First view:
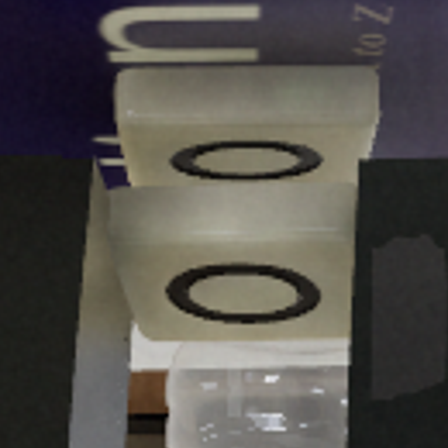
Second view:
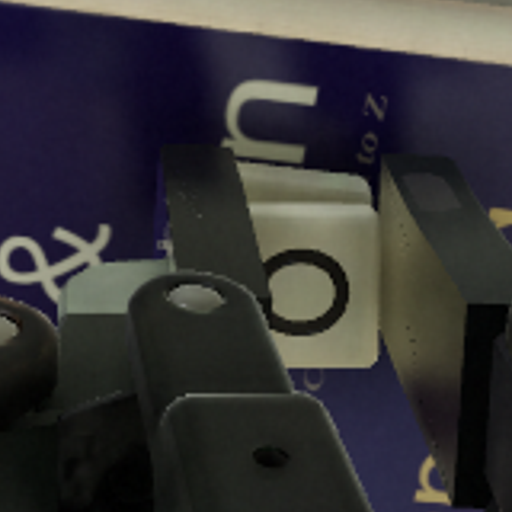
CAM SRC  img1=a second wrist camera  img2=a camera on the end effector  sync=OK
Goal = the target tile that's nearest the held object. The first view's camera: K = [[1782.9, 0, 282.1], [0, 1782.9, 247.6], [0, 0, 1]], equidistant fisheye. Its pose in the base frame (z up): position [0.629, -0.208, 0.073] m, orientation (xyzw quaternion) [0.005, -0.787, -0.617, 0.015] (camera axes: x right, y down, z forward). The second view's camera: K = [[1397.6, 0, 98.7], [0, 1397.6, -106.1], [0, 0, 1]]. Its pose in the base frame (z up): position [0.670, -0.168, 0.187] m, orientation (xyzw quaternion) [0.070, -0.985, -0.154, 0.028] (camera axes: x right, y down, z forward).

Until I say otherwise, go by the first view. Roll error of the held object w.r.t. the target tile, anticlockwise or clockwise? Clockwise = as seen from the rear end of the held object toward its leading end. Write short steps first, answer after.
Across its leading end, its midline runs from (121, 244) to (373, 239)
Matched to the target tile, that would run from (119, 237) to (373, 247)
So it's rolled about 8° anticlockwise
Answer: anticlockwise

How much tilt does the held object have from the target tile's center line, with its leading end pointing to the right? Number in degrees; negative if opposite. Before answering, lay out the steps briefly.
Leading end at (246, 242)
10 mm back along its center line: (241, 364)
If it were straight, that would be at (248, 372)
The difference has a component of 6.6 px to the left
At about 13.53 px/mm, that's 6.6 / 13.53 = 0.5 mm
Its rear end leans asin(0.5 / 10) = 3° that way, so its leading end points to the right
Answer: 3

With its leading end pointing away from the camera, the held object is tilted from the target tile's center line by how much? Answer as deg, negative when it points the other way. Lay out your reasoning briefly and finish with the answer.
If it were straight, the held object would be seen about 76° from end-on
It's seen about 64° from end-on
Its rear end leans 76 - 64 = 12° nearer to the camera, so its leading end points further from the camera
Answer: 12

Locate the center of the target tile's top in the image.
(247, 160)

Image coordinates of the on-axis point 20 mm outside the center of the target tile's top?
(250, 419)

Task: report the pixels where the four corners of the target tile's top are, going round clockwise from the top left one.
(112, 123), (383, 121), (364, 193), (128, 195)

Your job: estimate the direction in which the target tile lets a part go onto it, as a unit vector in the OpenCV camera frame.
[-0.02, -0.97, 0.24]

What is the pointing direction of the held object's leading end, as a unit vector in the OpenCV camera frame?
[0.03, -0.90, 0.44]

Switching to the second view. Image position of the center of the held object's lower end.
(295, 279)

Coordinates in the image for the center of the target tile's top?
(287, 251)

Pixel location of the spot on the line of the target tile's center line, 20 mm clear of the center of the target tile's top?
(315, 349)

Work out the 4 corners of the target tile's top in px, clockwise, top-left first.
(225, 175), (377, 192), (346, 325), (198, 309)

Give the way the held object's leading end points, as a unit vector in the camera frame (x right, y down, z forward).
[-0.01, -0.09, 1.00]

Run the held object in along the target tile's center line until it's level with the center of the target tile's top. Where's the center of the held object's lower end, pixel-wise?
(286, 250)

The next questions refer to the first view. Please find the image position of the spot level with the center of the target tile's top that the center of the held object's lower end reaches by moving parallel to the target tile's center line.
(245, 160)

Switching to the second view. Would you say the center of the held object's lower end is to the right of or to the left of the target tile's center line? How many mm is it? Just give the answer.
0.0 mm

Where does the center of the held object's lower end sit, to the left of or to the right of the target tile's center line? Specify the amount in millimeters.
0.0 mm
